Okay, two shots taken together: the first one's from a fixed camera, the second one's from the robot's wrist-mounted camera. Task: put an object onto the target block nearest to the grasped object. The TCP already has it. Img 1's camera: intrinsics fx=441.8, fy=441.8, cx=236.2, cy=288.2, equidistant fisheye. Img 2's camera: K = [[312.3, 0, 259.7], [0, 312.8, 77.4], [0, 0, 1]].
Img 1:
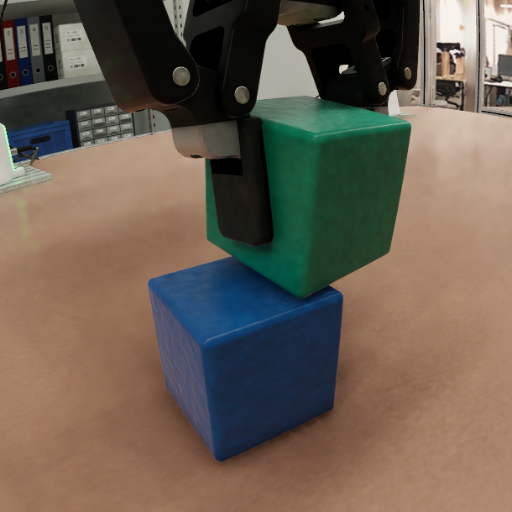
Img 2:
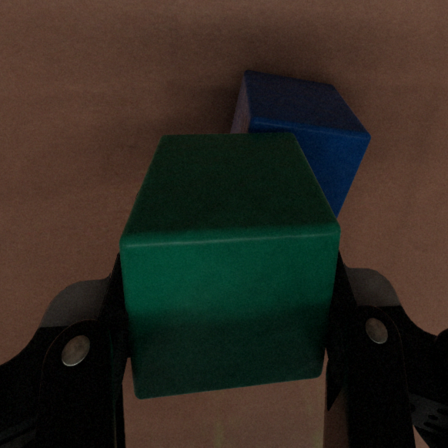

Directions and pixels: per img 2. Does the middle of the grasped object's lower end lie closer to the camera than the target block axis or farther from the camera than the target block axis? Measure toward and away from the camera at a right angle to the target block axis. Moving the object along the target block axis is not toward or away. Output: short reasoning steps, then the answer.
Img 2: leading end at (228, 189), target block at (298, 177)
Img 1: leading end at (298, 247), target block at (240, 284)
Let g be the gap along the axis, d the offset away from img 2's camera, and s the offset to the right in img 2
s ≈ -28.6 mm
In img 2 it looks -3.3 mm out along the axis: 0.68 g + 0.72 d + 0.11 s = -3.3
In img 1 it looks 22.2 mm across the axis (right is positive): -0.75 d - 0.67 s = 22.2
Solving: g = 4.1 mm, d = -4.1 mm
Final answer: Closer
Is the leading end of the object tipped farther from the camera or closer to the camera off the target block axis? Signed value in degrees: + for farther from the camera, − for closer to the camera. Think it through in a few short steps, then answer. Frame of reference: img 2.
Leading end at (228, 189)
50 mm back along its center line: (233, 318)
If it were straight, that would be at (229, 336)
The difference has a component of 15.6 px closer to the camera
At about 2.47 px/mm, that's 15.6 / 2.47 = 6.3 mm
Its tail end leans asin(6.3 / 50) = 7° that way, so its leading end points farther from the camera
Final answer: 7
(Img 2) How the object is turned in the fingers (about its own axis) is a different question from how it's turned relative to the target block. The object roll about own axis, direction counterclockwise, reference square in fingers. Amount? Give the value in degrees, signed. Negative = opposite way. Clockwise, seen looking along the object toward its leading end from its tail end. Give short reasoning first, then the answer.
Across its leading end, its midline runs from (163, 191) to (289, 186)
Square in the fingers, that would run from (163, 189) to (289, 189)
So it's rolled about 3° counterclockwise
Final answer: 3
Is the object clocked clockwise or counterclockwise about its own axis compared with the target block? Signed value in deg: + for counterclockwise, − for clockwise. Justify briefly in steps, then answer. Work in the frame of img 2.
Across its leading end, its midline runs from (163, 191) to (289, 186)
Matched to the target block, that would run from (164, 182) to (288, 195)
So it's rolled about 10° counterclockwise
Final answer: 10
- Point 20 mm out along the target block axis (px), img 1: (236, 227)
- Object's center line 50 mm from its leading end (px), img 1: (309, 112)
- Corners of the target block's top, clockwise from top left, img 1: (145, 277), (264, 245), (345, 292), (203, 342)
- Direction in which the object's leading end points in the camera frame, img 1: [-0.01, 0.83, 0.56]
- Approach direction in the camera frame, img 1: [0.06, 0.89, 0.46]
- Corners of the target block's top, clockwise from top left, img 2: (252, 119), (374, 137), (336, 225), (228, 215)
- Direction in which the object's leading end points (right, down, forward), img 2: [-0.12, -0.28, 0.95]
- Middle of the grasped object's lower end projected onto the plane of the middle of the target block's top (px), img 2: (228, 181)
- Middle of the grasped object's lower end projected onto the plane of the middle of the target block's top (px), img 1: (298, 258)
